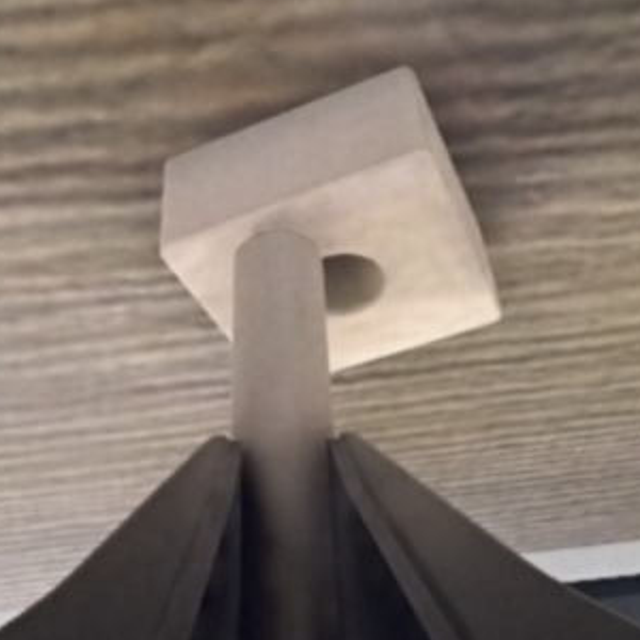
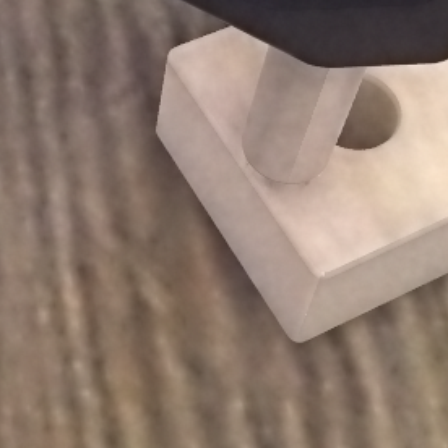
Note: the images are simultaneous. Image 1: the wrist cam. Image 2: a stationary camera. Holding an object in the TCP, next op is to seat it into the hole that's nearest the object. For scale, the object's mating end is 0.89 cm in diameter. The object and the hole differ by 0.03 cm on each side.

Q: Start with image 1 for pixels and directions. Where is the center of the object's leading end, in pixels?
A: (277, 257)
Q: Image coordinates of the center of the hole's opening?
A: (341, 287)
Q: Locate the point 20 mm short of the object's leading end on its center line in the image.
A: (280, 428)
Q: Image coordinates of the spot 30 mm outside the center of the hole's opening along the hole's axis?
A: (372, 542)
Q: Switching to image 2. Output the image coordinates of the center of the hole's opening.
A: (353, 107)
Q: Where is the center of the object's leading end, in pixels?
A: (285, 147)
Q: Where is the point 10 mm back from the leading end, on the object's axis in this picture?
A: (304, 90)
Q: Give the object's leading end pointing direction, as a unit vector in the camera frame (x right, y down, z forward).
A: [-0.09, 0.57, 0.82]
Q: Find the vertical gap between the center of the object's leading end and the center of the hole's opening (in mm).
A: 3.2 mm
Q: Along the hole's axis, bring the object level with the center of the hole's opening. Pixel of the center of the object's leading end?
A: (280, 165)
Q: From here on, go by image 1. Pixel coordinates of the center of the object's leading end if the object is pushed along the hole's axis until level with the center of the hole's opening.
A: (276, 235)
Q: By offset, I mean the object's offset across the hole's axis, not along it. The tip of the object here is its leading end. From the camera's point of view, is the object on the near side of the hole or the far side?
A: The near side.
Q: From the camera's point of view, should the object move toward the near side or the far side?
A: Toward the far side.
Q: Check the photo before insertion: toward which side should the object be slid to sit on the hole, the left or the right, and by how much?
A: The right, 6.3 mm
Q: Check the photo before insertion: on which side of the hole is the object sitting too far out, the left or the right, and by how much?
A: The left, 6.3 mm
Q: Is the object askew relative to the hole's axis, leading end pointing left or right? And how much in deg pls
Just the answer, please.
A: right, 2°
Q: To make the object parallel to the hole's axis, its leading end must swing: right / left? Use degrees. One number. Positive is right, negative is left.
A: -2
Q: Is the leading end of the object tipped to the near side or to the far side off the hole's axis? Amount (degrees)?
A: 0°
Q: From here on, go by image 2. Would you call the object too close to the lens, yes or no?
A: Yes
